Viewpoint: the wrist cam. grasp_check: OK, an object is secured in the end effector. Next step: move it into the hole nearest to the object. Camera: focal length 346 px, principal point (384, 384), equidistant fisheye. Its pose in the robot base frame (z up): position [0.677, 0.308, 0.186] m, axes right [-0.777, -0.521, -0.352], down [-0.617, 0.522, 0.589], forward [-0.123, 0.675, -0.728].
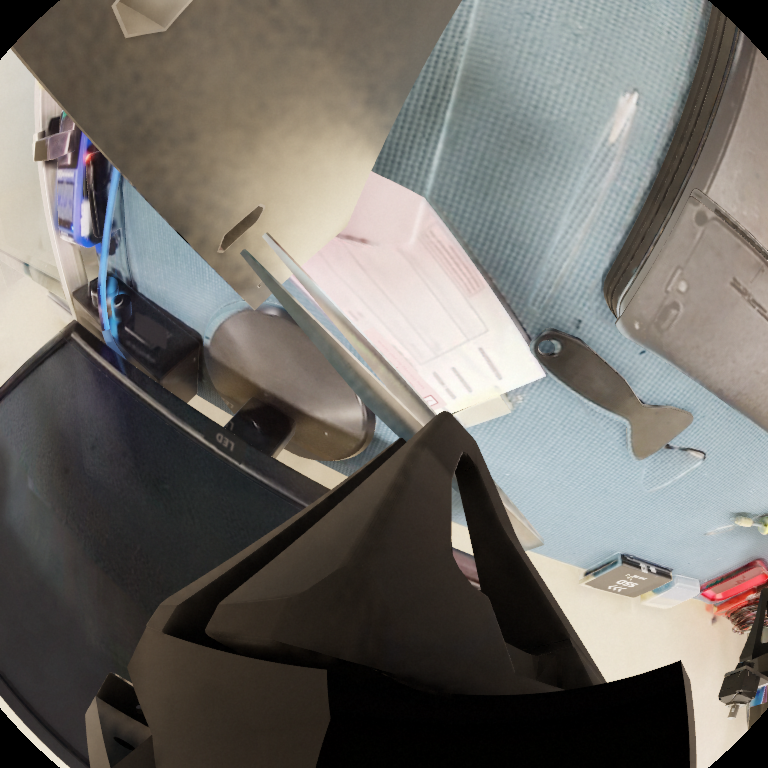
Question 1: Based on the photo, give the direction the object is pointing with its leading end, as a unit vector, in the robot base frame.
[0.99, -0.15, -0.06]
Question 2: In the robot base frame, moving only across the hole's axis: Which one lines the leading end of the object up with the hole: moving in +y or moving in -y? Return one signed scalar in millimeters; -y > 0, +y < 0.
0.3
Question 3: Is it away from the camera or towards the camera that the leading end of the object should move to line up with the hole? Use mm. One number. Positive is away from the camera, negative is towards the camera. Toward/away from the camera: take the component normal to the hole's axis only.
-0.3
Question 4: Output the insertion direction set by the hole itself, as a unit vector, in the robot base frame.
[0.99, -0.17, 0.00]
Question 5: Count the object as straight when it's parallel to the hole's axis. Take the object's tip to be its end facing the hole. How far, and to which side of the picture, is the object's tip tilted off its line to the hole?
2° to the right
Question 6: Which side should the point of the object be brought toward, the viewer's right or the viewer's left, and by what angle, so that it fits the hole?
The viewer's left, 2°
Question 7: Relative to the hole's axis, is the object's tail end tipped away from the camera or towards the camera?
Towards
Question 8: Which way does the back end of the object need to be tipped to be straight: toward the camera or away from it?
The back end needs to be tipped away from the camera.
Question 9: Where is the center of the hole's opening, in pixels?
(240, 228)
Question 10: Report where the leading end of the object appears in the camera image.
(253, 242)
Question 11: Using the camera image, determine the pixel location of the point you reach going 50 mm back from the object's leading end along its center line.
(381, 381)
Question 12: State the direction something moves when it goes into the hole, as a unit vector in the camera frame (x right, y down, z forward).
[-0.68, -0.70, -0.23]
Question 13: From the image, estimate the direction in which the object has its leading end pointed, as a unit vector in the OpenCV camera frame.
[-0.67, -0.72, -0.18]
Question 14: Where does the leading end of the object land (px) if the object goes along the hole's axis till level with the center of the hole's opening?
(240, 229)
